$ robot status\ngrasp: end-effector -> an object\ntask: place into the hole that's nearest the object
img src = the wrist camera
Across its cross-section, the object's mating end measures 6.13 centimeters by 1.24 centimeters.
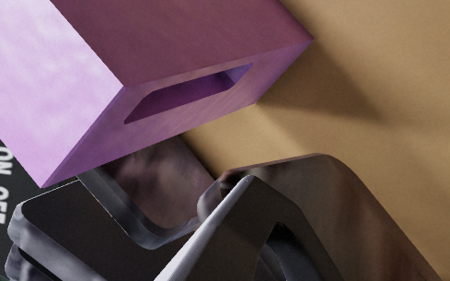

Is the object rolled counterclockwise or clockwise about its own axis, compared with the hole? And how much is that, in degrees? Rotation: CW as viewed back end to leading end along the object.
Clockwise, 1°

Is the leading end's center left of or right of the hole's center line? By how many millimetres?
0 mm

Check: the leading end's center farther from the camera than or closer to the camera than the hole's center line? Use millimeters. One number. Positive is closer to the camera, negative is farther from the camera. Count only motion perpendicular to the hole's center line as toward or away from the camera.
+26

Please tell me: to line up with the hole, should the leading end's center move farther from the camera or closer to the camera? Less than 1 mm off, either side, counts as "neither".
Farther

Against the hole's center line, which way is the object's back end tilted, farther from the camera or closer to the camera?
Closer

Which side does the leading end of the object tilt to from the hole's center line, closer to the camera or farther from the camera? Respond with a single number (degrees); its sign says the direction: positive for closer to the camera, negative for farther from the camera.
-9

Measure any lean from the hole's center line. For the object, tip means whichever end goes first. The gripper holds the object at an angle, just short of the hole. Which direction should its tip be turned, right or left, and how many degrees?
Left, 4 degrees

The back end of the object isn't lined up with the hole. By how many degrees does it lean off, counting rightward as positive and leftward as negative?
-4°
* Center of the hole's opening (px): [196, 90]
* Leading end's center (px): [266, 169]
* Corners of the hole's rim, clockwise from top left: [148, 91], [256, 61], [231, 89], [119, 126]
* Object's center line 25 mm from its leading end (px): [329, 253]
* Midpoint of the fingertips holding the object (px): [253, 217]
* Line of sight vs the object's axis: 76°
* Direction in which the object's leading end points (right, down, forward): [-0.58, -0.74, 0.32]
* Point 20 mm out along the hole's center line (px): [241, 141]
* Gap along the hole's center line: 33 mm
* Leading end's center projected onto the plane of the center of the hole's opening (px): [178, 71]
